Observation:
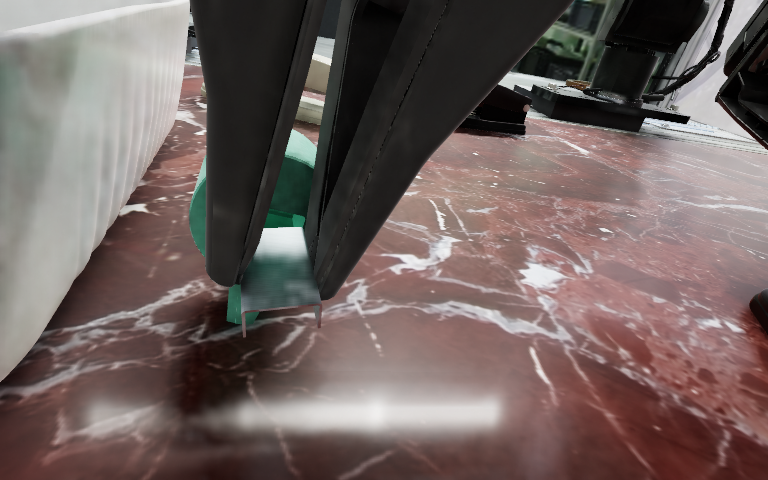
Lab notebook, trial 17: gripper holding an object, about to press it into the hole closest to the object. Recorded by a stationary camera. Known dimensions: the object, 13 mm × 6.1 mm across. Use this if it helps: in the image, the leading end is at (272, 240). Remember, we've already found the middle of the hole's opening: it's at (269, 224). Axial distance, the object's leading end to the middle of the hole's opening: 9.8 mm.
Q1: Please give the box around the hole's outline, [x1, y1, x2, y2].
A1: [232, 201, 306, 245]

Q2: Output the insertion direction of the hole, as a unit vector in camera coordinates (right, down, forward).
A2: [-0.26, -0.51, 0.82]

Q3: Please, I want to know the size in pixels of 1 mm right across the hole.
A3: 4.5

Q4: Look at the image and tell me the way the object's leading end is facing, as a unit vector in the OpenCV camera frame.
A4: [-0.29, -0.58, 0.76]

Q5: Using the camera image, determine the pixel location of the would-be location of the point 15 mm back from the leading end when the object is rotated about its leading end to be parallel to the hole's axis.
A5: (274, 282)

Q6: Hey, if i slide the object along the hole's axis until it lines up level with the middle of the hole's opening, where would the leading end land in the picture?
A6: (270, 218)

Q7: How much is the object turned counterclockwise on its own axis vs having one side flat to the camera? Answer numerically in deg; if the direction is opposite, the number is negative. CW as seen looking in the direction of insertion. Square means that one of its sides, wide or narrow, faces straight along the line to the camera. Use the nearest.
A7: -5.5

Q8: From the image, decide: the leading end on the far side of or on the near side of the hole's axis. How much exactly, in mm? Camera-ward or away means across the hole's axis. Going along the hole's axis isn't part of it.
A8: Near side, 1.7 mm

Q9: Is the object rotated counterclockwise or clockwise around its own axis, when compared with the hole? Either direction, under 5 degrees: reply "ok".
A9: Counterclockwise

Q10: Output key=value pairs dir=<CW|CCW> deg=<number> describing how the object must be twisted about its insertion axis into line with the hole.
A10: dir=CW deg=15.3

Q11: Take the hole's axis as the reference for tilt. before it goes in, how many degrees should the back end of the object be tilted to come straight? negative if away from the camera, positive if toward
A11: +4.7°

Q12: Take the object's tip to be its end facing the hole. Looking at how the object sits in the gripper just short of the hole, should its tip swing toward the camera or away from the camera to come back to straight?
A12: Its tip should swing 4.7° away from the camera.

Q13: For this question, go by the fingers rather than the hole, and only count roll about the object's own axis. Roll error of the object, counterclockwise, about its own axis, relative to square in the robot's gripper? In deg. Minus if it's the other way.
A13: 13.5

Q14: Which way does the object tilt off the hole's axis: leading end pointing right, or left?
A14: Left

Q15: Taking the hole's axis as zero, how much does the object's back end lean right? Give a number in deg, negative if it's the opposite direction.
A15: 2.3
